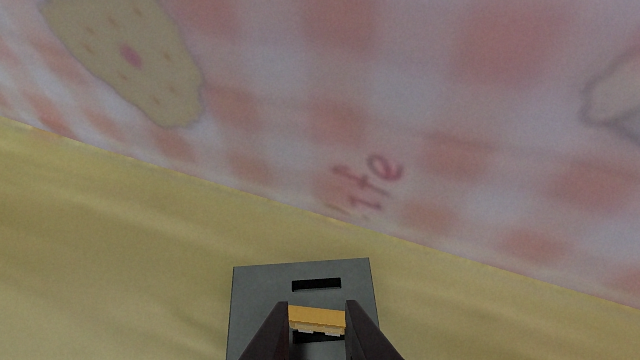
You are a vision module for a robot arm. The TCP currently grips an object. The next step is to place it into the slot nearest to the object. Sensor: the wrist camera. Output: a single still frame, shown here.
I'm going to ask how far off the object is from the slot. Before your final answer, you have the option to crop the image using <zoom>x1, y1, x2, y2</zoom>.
<zoom>270, 250, 380, 360</zoom>
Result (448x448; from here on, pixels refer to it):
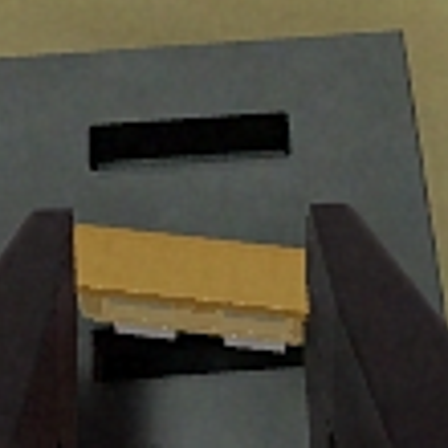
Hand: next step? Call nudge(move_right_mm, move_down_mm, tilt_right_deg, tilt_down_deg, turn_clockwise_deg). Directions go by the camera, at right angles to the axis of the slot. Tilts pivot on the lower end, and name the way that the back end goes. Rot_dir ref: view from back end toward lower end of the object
nudge(-0.2, -0.7, 0, 3, -10)
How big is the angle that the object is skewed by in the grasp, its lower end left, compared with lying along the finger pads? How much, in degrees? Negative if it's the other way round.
-2.4
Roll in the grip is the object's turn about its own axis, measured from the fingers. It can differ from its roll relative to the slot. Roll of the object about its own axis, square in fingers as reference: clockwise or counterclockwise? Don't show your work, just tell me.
Clockwise
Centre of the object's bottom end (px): (200, 338)
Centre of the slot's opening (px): (200, 347)
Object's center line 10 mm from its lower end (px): (196, 301)
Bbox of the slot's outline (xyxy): [90, 312, 312, 382]
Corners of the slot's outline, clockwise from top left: (90, 328), (307, 312), (312, 366), (91, 382)
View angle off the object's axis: 15.5°
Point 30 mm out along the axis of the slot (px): (189, 251)
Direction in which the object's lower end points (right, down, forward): [0.03, 0.63, 0.78]
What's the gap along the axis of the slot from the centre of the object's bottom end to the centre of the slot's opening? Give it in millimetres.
Unclear from nearly end-on: roughly 3 to 18 mm. A look from the side would help.
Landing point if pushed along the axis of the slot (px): (202, 356)
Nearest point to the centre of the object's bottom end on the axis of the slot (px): (198, 329)
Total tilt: 3.3°
